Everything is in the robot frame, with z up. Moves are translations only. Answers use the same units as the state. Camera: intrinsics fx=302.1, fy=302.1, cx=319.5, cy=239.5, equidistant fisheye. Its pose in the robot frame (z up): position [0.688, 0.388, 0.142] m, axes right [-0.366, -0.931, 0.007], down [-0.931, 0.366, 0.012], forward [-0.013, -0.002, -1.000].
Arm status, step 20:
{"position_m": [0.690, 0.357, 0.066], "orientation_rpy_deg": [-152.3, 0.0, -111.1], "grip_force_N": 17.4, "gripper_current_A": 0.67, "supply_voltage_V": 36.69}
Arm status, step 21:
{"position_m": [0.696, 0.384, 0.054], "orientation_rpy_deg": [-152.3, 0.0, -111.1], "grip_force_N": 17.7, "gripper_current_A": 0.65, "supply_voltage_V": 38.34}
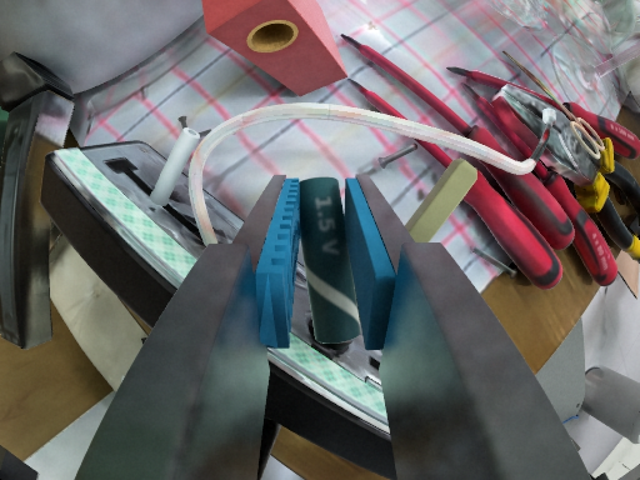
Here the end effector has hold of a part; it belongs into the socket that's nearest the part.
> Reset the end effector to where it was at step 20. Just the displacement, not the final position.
[-0.006, -0.027, 0.012]
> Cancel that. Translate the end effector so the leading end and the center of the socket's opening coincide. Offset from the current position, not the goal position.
[0.054, -0.005, 0.002]
